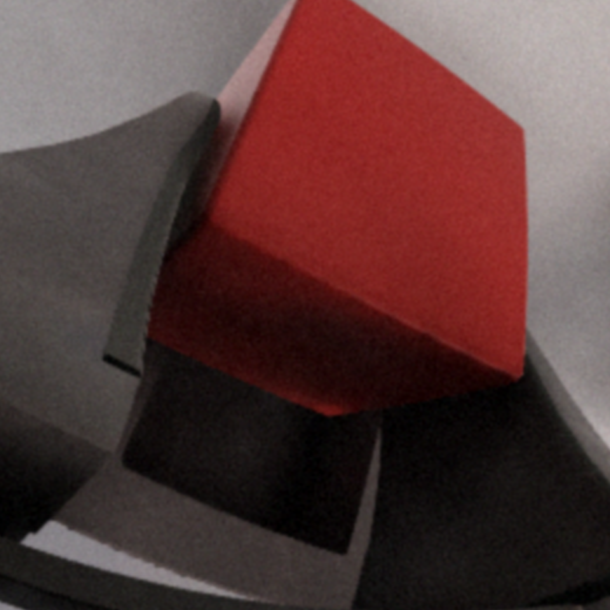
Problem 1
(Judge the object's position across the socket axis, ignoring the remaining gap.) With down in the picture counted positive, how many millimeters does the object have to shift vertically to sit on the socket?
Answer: 27.1 mm
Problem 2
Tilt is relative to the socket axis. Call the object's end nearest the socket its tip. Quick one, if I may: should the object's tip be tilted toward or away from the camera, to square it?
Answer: Toward
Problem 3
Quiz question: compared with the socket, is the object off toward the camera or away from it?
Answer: Away from it
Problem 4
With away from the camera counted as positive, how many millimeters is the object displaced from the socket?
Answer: 8.7 mm
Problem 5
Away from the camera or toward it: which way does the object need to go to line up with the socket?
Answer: toward
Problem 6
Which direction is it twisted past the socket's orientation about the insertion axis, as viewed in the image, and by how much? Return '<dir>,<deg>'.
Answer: counterclockwise,4.5
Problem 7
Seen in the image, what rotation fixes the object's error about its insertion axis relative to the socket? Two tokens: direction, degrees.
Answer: clockwise 4.5
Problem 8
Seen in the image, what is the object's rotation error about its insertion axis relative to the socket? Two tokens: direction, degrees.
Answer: anticlockwise 4.5
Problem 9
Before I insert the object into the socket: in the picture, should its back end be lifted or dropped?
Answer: Lifted
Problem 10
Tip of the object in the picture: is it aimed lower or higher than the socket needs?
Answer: higher
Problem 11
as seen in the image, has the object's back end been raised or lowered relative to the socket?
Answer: it's been lowered.
